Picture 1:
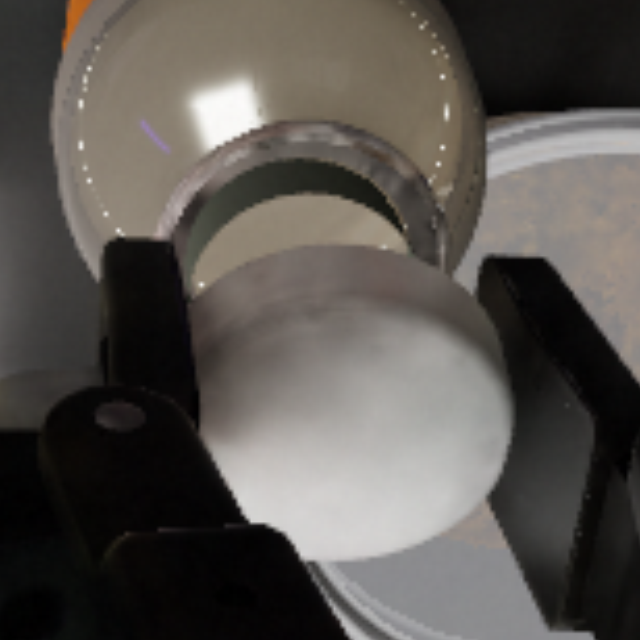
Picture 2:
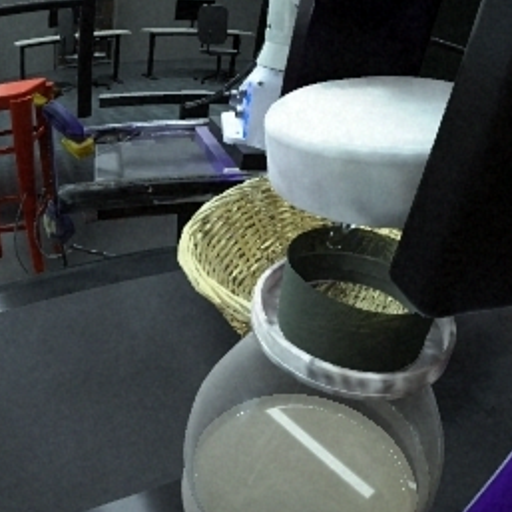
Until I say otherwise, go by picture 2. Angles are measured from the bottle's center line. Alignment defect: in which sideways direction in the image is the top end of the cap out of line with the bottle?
Left

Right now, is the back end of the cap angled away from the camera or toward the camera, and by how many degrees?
Toward the camera, 10 degrees

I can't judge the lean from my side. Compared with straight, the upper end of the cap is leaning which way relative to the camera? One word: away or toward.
toward

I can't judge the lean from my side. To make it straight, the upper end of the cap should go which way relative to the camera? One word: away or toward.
away

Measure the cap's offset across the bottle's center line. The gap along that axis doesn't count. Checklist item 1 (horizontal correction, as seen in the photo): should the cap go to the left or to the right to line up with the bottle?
Right

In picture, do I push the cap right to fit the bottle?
Yes
